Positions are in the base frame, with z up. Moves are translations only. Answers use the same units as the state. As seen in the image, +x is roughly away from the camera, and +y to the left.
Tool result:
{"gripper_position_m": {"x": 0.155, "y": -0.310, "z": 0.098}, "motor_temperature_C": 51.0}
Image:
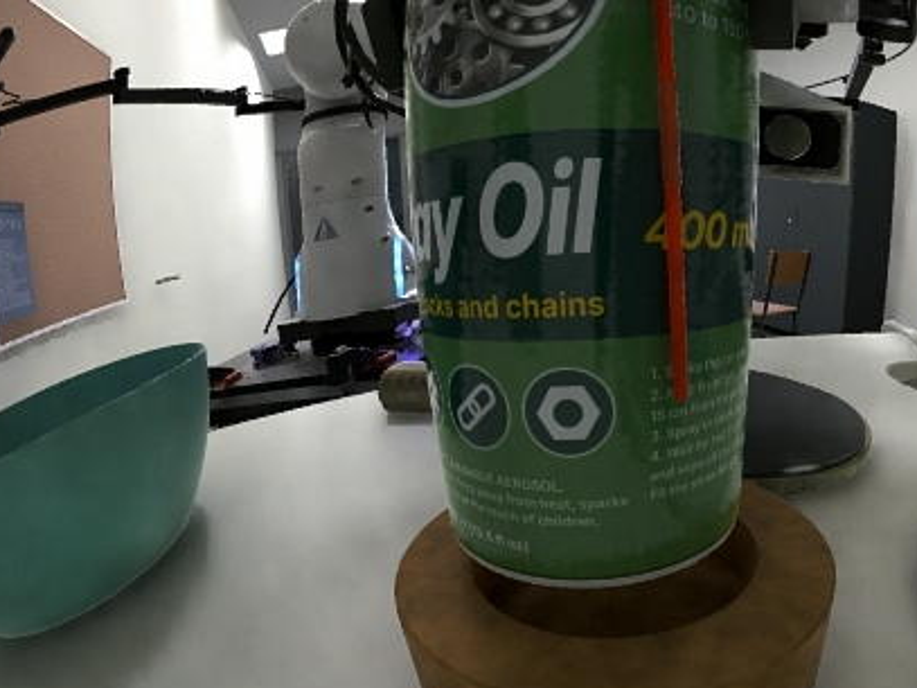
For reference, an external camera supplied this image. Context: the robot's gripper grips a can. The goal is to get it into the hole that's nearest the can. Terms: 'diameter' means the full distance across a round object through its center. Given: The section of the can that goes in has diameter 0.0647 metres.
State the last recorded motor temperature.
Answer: 51.0 C
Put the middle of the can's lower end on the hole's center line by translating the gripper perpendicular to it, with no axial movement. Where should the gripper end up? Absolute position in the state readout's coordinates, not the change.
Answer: {"x": 0.152, "y": -0.314, "z": 0.098}
